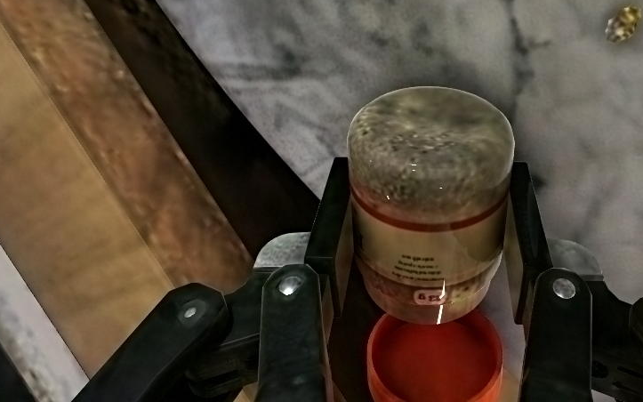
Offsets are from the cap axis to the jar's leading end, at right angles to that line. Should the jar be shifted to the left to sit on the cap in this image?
No
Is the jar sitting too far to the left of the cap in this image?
Yes
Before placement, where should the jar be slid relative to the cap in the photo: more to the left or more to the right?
It should be slid more to the right.
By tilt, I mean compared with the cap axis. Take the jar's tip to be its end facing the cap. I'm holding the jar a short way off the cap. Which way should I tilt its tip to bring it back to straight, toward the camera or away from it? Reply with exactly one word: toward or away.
toward
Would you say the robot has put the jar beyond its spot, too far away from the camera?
Yes
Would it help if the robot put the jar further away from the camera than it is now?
No
